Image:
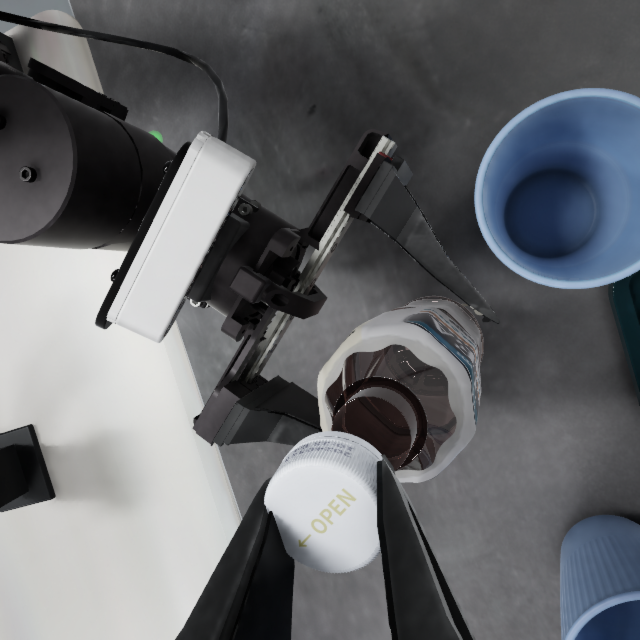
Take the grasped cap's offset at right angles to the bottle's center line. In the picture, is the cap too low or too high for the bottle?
It's too low in the picture.

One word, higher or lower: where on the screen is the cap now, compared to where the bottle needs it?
lower

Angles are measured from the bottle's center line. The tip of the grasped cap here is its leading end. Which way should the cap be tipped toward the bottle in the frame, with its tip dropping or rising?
dropping

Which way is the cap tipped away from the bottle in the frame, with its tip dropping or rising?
rising

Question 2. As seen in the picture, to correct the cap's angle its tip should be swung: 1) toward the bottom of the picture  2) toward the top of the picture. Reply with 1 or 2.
1

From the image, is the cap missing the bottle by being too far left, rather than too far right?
Yes

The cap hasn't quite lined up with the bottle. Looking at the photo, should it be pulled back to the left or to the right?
It should be pulled back to the right.

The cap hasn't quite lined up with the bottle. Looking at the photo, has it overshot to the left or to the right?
It has overshot to the left.
